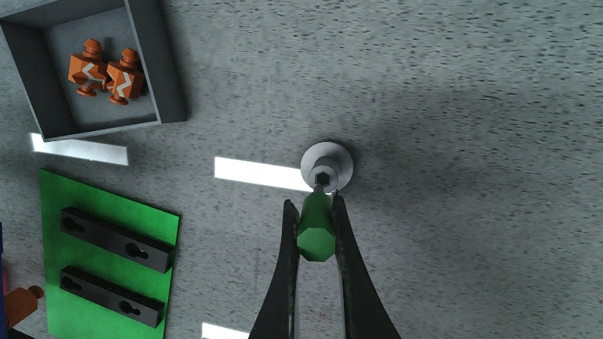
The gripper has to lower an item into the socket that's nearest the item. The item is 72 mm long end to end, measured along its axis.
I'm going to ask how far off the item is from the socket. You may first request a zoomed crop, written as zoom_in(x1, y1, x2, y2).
zoom_in(290, 130, 390, 230)
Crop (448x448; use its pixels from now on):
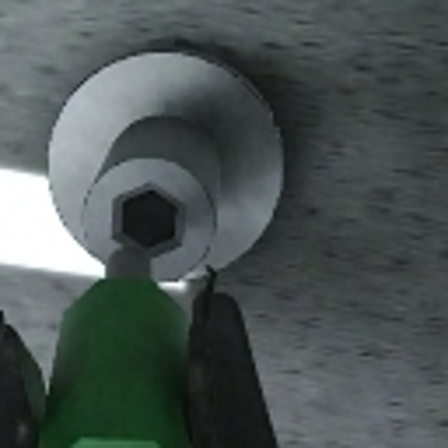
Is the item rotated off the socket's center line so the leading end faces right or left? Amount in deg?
5 deg left
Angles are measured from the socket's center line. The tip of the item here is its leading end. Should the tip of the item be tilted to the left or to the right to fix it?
The tip should be tilted to the right.
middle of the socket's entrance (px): (148, 221)
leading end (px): (129, 253)
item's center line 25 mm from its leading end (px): (126, 316)
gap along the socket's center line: 11.3 mm
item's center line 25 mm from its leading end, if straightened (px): (110, 313)
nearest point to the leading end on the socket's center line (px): (142, 243)
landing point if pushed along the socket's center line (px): (136, 231)
